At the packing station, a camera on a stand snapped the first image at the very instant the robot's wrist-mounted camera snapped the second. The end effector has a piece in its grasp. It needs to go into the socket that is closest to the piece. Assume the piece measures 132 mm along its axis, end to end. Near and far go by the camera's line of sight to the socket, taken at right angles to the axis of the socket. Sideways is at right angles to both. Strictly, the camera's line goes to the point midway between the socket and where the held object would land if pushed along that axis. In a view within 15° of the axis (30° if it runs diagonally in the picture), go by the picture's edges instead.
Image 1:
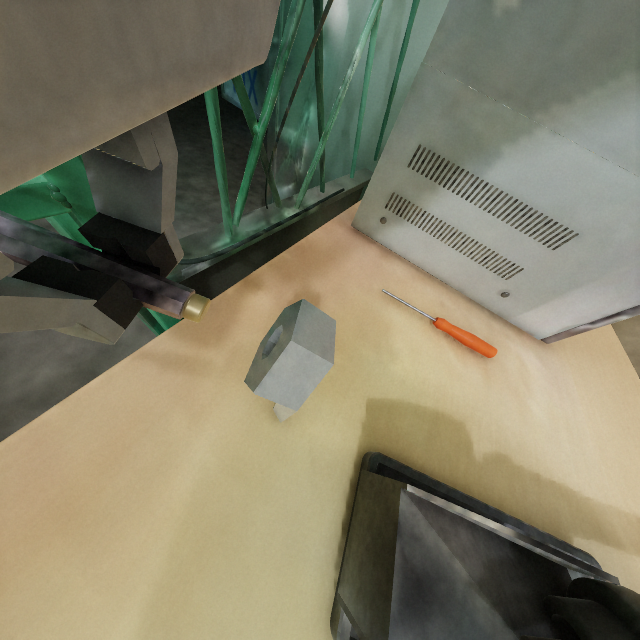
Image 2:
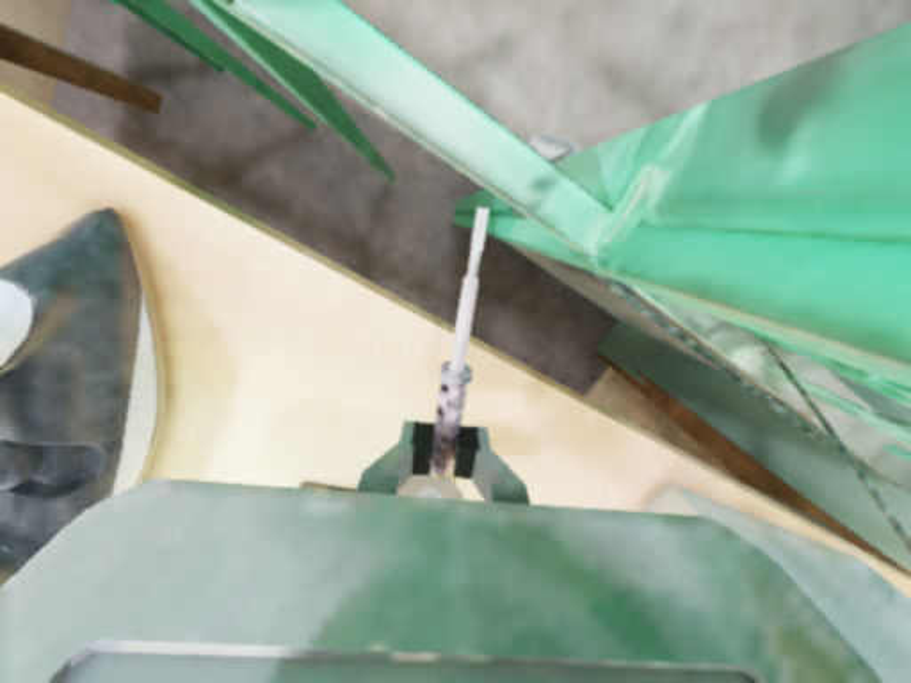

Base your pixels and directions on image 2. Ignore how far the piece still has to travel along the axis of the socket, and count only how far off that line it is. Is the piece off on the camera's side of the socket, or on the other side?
the other side

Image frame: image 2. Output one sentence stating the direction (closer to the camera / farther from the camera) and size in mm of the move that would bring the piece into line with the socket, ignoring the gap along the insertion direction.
Move it 6.5 mm closer to the camera.

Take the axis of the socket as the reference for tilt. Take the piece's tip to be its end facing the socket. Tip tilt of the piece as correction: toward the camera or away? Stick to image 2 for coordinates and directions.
As correction, the tip should be tilted 3° away from the camera.

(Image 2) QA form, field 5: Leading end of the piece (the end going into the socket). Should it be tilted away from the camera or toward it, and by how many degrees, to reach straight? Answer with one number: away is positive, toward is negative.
3°

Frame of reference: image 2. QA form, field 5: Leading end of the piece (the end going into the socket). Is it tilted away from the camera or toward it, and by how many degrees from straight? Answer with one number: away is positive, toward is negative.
-3°

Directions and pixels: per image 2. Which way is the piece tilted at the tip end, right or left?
Right
